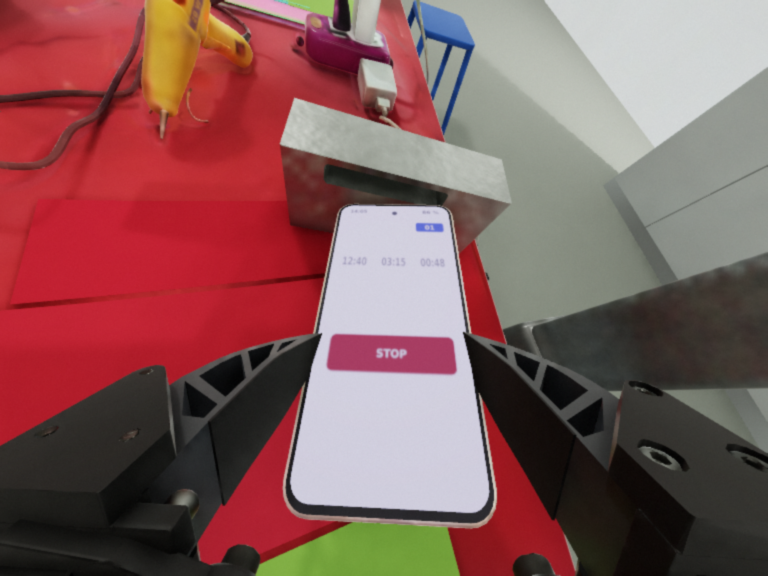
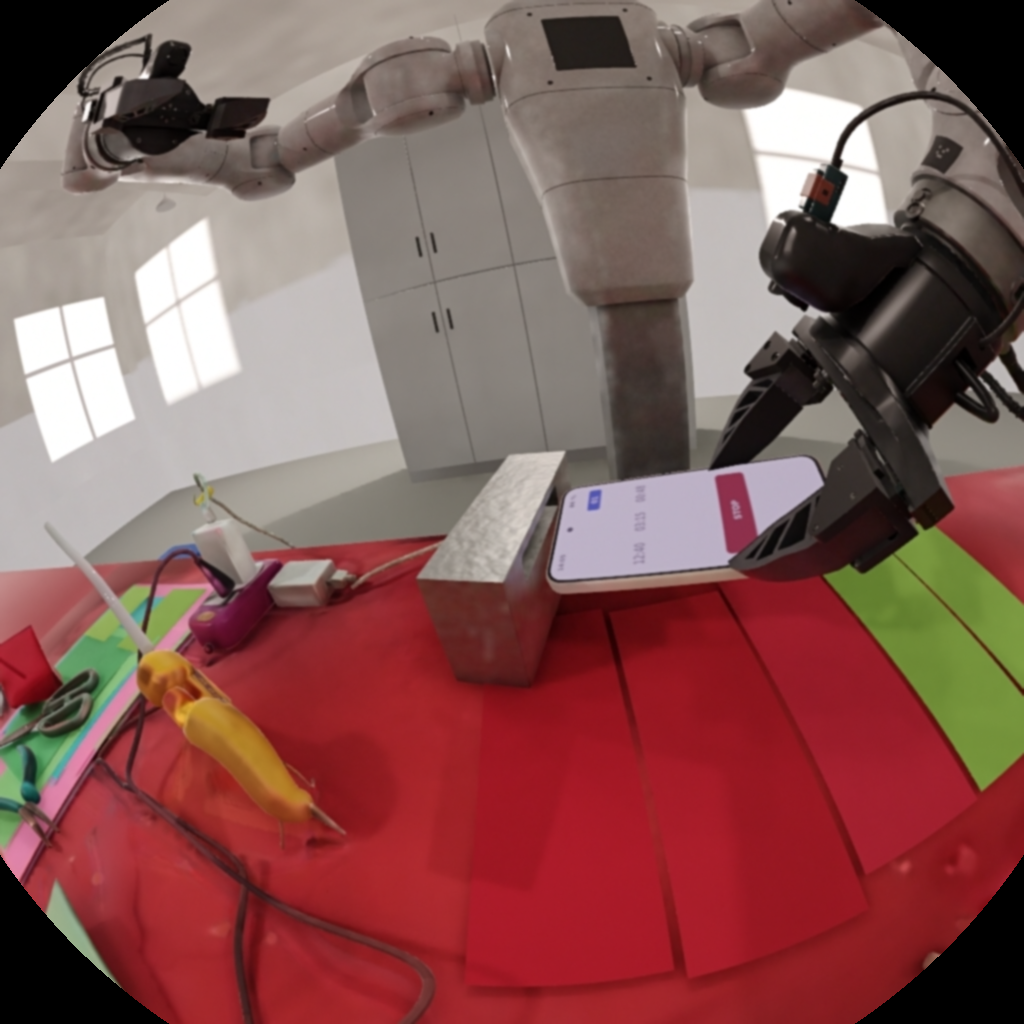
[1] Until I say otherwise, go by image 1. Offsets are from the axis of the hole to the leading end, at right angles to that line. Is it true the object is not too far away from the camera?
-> No

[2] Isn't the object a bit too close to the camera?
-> No

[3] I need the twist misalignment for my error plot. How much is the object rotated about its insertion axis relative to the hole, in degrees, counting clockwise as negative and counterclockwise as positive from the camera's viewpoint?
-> 16.1°

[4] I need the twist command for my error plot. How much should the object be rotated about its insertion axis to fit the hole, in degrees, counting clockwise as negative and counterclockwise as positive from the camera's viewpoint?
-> -16.1°

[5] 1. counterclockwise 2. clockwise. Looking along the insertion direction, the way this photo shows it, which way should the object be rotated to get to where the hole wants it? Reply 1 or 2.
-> 2

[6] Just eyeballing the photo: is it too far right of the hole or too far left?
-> It's too far right.

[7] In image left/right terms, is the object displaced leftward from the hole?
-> No

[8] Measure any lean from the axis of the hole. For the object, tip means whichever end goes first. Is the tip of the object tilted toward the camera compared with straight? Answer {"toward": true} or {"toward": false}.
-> {"toward": false}
